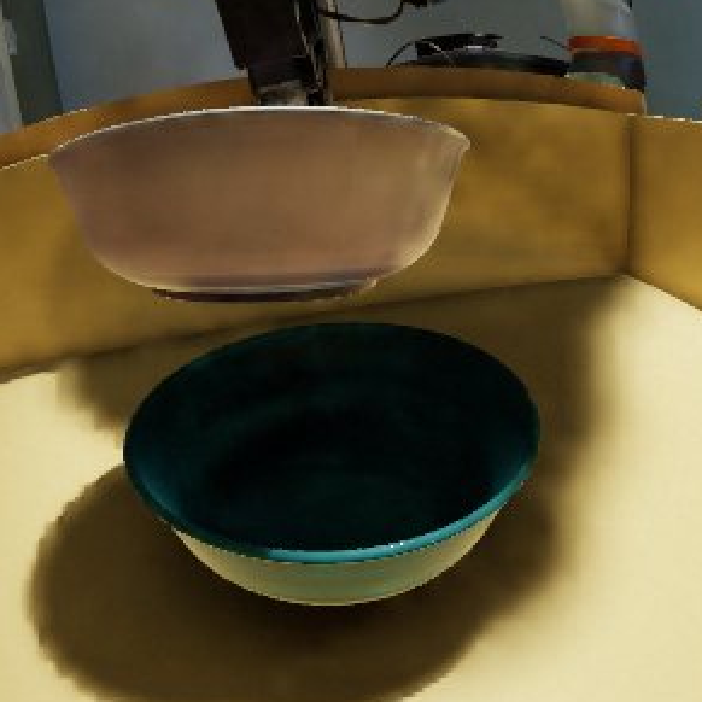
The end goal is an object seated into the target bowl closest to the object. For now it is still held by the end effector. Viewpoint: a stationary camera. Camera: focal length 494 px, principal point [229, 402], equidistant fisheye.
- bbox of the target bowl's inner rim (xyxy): [133, 327, 532, 547]
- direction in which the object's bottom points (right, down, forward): [0.06, 0.92, 0.40]
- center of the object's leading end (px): [264, 280]
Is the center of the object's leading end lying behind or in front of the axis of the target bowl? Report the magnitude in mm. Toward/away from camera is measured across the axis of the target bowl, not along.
behind, 23 mm
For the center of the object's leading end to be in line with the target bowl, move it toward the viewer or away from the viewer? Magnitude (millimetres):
toward, 23 mm
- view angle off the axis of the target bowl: 60.2°
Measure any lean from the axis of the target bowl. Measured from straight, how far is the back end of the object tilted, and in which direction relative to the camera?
5.9°, away from the camera
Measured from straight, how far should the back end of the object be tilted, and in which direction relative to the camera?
5.9°, toward the camera
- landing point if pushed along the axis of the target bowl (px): [277, 371]
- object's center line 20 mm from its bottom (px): [261, 214]
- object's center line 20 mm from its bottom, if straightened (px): [254, 215]
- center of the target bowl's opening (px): [329, 401]
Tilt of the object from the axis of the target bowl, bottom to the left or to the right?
left
